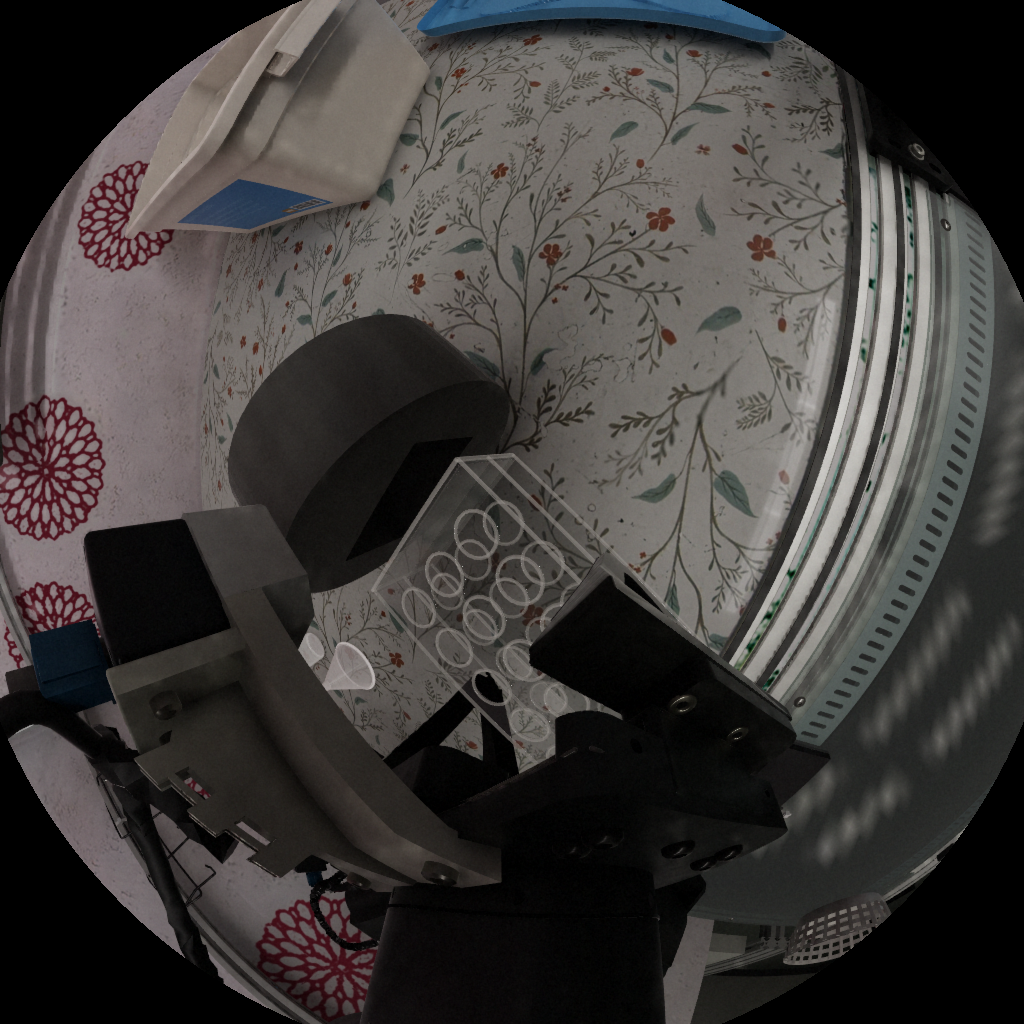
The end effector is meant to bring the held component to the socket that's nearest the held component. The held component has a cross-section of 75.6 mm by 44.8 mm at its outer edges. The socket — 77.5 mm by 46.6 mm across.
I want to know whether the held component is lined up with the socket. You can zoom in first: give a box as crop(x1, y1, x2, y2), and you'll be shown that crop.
crop(340, 320, 730, 710)
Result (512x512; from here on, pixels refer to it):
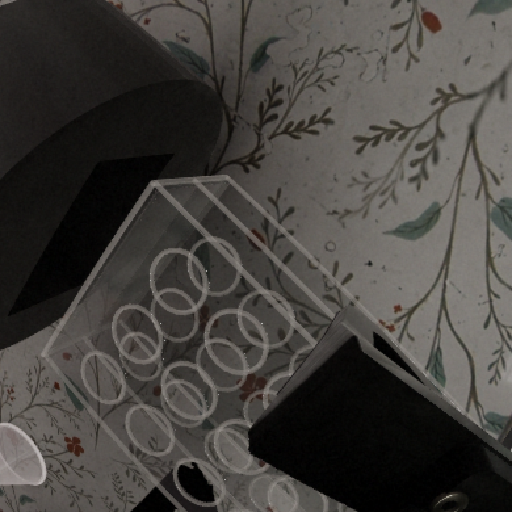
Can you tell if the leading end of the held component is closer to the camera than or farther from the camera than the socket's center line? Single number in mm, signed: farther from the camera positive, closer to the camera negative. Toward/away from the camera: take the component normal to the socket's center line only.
-19
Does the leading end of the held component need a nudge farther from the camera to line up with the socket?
Yes
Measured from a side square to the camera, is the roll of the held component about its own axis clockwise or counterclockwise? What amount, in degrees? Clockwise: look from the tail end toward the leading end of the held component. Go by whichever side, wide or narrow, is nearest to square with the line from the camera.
Counterclockwise, 35°
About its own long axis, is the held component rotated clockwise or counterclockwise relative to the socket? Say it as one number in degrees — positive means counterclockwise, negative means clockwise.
-1
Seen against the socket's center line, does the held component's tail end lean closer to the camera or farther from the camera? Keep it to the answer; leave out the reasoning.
Closer
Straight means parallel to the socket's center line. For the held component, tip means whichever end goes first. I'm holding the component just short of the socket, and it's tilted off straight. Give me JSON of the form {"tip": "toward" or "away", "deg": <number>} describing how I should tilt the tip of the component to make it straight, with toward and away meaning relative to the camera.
{"tip": "toward", "deg": 4}
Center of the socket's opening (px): (87, 235)
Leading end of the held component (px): (130, 265)
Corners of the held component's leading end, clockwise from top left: (150, 178), (227, 173), (119, 319), (38, 355)
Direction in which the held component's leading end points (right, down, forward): [-0.69, -0.69, 0.22]
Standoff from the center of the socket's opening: 25 mm
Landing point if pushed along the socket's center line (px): (83, 212)
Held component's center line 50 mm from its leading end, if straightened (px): (237, 378)
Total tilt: 4°
